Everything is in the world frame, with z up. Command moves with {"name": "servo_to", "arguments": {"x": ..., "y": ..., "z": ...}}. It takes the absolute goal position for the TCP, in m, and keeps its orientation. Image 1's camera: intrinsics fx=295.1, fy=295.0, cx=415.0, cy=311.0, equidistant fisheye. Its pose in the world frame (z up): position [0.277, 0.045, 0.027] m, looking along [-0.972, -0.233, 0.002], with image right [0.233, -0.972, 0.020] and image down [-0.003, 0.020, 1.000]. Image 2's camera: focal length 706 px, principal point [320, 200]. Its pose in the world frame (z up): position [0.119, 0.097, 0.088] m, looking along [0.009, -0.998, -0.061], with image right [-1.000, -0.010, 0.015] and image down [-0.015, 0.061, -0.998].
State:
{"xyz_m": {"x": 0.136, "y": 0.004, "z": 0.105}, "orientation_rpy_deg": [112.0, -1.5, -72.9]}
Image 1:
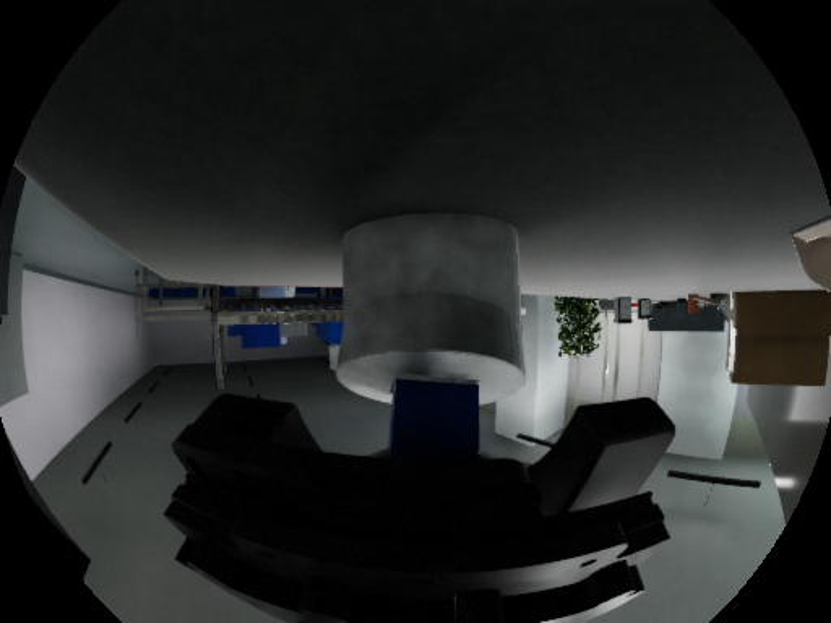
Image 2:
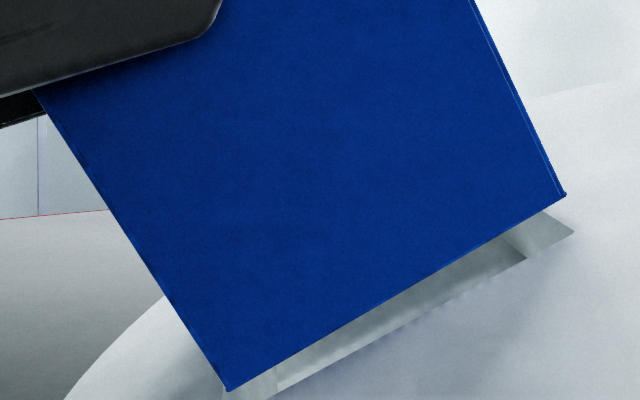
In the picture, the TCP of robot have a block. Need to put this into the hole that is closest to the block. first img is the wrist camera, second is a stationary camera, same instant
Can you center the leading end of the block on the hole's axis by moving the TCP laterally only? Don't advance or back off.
{"name": "servo_to", "arguments": {"x": 0.137, "y": 0.005, "z": 0.105}}

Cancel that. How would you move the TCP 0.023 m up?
{"name": "servo_to", "arguments": {"x": 0.136, "y": 0.004, "z": 0.128}}
